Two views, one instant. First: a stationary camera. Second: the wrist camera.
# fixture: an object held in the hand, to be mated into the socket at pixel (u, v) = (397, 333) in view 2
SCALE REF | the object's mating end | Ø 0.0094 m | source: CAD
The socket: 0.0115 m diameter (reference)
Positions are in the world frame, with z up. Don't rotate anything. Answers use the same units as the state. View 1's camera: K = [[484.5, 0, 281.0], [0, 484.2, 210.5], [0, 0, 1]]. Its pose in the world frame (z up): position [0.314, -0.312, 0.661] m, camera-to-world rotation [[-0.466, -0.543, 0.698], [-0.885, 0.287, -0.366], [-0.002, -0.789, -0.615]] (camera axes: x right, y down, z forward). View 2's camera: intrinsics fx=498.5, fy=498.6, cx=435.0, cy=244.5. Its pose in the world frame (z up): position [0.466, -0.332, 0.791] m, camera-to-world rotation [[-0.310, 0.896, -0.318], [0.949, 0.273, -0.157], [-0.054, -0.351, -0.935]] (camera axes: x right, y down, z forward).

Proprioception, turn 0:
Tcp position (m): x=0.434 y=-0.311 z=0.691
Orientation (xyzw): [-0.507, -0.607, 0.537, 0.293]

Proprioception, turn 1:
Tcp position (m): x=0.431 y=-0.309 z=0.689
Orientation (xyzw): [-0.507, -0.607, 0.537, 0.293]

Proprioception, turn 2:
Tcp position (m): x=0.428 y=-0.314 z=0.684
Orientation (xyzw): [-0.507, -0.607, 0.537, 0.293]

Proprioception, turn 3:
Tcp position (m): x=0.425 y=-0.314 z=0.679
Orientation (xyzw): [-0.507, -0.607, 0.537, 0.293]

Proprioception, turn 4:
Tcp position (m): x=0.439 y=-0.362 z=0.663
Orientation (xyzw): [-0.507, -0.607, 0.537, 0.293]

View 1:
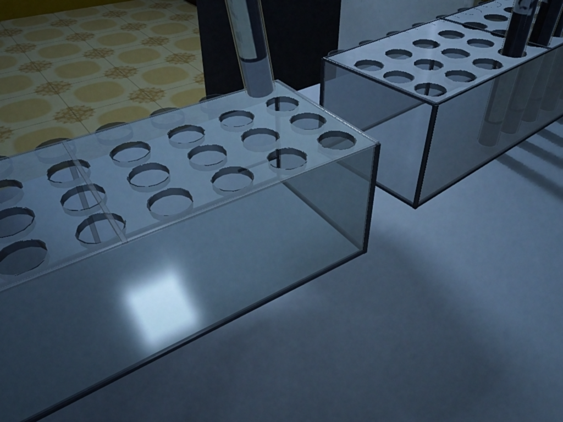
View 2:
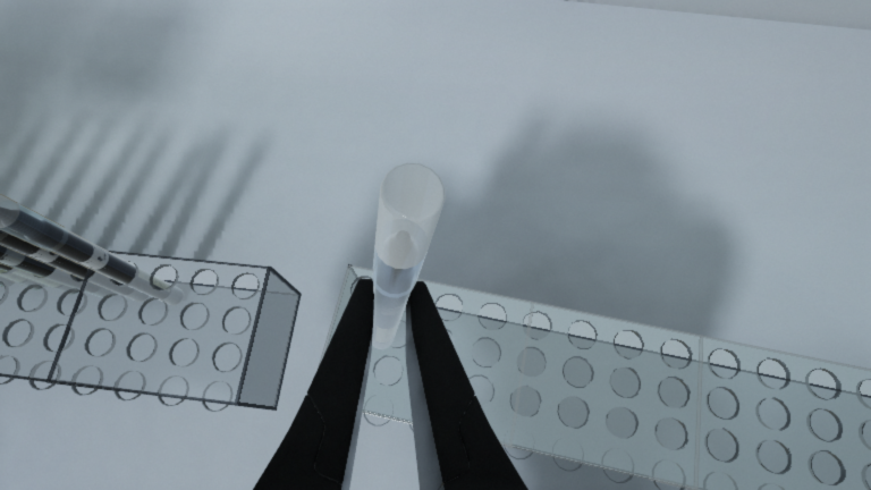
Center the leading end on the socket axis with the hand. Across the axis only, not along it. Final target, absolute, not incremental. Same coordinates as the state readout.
x=0.434 y=-0.359 z=0.663

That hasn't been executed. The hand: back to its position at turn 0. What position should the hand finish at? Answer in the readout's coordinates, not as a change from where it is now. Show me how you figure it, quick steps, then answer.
Now at x=0.439 y=-0.362 z=0.663
Move by x=-0.005 y=0.051 z=0.028
x: 0.439 - 0.005 = 0.434
y: -0.362 + 0.051 = -0.311
z: 0.663 + 0.028 = 0.691
Answer: x=0.434 y=-0.311 z=0.691

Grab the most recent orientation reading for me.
[-0.507, -0.607, 0.537, 0.293]

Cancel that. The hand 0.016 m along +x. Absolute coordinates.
x=0.455 y=-0.362 z=0.663
